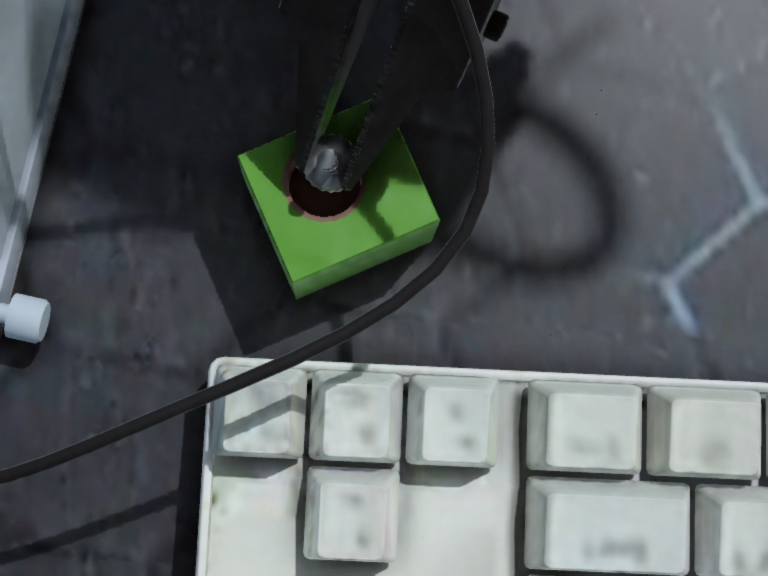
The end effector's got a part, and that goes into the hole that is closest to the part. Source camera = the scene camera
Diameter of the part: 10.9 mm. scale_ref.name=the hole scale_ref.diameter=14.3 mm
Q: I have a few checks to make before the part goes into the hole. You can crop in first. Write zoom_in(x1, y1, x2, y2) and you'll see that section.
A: zoom_in(220, 80, 390, 250)
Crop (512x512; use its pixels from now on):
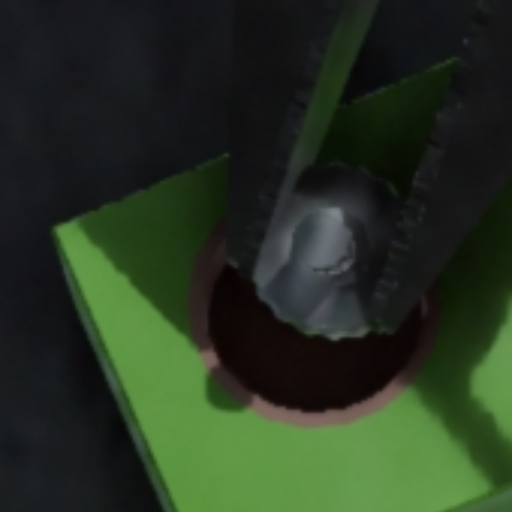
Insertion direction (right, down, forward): [-0.03, 0.11, 0.99]
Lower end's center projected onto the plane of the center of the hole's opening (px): x=340, y=264
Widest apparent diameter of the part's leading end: 173 px
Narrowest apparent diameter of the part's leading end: 169 px
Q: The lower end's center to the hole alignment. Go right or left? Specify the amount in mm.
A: 2 mm left
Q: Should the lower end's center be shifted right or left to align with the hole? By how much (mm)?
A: 2 mm left
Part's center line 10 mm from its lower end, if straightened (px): x=339, y=223
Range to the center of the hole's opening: 30.0 cm
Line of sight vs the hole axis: 11°
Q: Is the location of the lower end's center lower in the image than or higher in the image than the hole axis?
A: Higher
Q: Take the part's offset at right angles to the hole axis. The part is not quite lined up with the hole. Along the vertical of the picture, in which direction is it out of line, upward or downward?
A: Upward
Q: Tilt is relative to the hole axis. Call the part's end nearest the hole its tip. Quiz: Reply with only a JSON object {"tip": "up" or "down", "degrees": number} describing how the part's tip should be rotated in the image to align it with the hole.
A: {"tip": "down", "degrees": 7}
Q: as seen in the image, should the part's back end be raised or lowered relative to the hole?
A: it should be raised.
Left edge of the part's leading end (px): x=253, y=254
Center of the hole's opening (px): x=314, y=302
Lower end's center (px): x=339, y=254
